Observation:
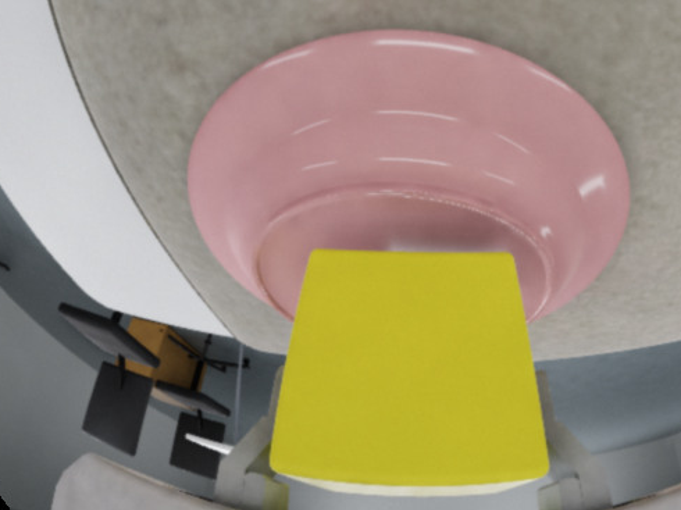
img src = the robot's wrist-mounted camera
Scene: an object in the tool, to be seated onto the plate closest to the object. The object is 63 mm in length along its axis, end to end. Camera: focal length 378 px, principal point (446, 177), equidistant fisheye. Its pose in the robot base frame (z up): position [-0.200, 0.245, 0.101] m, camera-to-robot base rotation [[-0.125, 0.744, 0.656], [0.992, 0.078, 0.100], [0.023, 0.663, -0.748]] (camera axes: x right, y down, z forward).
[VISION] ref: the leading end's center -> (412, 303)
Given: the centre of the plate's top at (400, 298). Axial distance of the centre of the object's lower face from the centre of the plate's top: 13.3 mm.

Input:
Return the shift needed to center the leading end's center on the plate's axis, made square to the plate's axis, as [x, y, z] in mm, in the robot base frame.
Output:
[20.2, -4.1, 0.0]
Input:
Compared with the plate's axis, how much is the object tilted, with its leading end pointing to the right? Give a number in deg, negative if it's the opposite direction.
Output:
-1
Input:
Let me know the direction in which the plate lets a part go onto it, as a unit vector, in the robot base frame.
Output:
[0.00, 0.00, -1.00]
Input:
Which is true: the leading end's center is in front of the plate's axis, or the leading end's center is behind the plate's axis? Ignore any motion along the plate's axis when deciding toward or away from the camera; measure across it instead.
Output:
In front
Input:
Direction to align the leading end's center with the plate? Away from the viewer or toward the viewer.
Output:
Away
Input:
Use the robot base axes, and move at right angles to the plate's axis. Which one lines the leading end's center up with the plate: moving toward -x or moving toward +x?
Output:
+x
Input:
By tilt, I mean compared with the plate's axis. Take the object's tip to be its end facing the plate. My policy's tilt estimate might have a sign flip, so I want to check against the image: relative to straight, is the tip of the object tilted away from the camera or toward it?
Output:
The tip is tilted away from the camera.
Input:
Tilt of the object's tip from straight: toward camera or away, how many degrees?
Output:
Away, 2°
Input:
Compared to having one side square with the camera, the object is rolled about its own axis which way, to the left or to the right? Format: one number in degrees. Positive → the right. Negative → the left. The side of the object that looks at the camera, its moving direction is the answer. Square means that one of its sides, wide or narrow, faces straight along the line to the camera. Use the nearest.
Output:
-2
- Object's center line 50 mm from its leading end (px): (411, 448)
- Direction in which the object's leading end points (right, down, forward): [-0.04, -0.64, 0.77]
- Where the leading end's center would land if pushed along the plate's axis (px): (413, 272)
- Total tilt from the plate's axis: 2°
